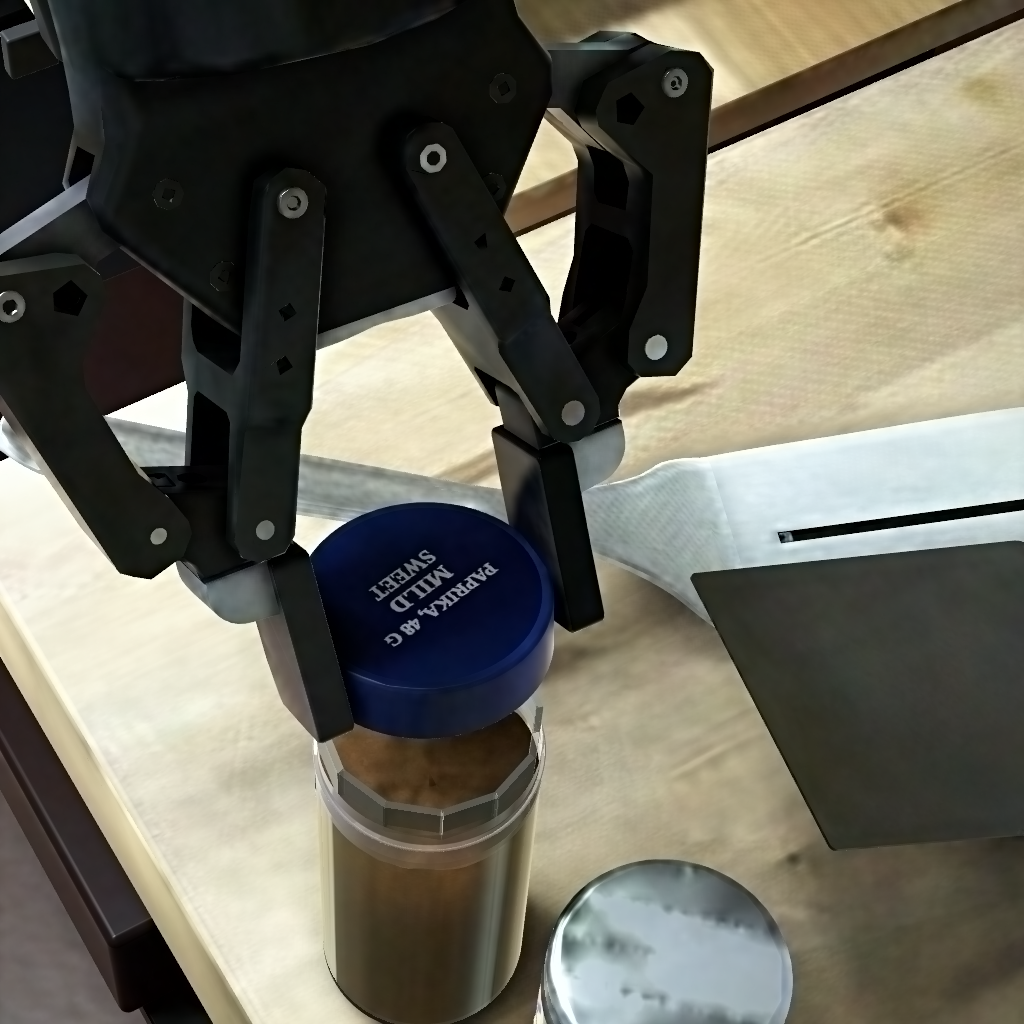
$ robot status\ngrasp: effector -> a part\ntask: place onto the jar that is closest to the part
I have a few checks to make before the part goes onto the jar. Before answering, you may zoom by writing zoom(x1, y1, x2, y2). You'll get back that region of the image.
zoom(160, 340, 660, 840)
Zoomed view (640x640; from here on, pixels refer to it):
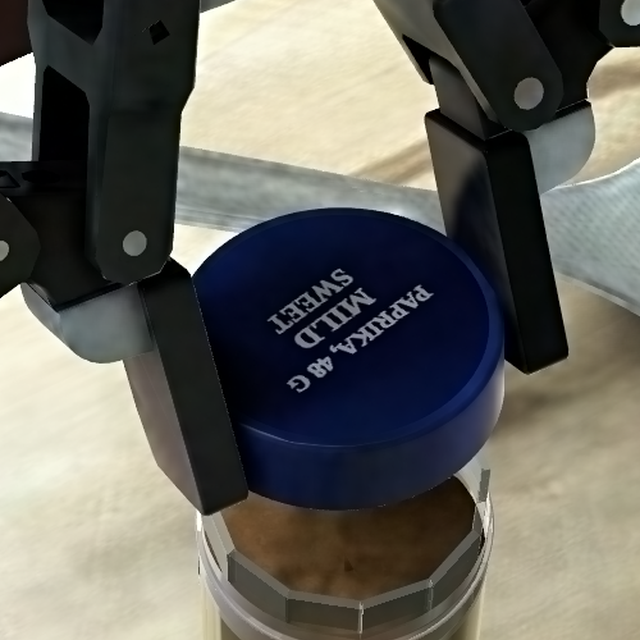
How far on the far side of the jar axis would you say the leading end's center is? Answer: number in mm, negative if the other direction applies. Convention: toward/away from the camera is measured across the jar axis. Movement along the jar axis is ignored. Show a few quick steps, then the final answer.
Leading end at (340, 382), jar at (347, 480)
Gap along the axis ≈ 6.9 mm
Pushed straight on, it lands at (339, 407)
Its miss has a component of 72.6 px farther from the camera
Scale that way ≈ 5.82 px/mm
Offset = 72.6 / 5.82 = 12.5 mm
So: 12.5
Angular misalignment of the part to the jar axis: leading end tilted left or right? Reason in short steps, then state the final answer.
Leading end at (340, 382)
10 mm back along its center line: (340, 337)
If it were straight, that would be at (342, 346)
The difference has a component of 2.8 px left
At about 6.91 px/mm, that's 2.8 / 6.91 = 0.4 mm
Its upper end leans asin(0.4 / 10) = 2° that way, so its leading end points right
So: Right
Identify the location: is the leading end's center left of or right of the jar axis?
Left
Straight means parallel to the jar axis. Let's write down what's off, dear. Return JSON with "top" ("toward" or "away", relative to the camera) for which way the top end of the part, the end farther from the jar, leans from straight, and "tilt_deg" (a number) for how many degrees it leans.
{"top": "away", "tilt_deg": 9}
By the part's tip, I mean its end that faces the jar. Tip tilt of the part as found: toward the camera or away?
As found, the tip is tilted 9° toward the camera.
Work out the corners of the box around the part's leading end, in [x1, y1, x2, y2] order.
[176, 263, 504, 511]
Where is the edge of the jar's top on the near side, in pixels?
(340, 608)
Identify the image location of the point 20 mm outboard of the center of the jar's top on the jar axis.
(351, 409)
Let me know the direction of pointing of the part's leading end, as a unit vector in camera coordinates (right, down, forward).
[-0.02, 0.70, 0.72]
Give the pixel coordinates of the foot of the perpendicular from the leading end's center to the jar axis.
(348, 456)
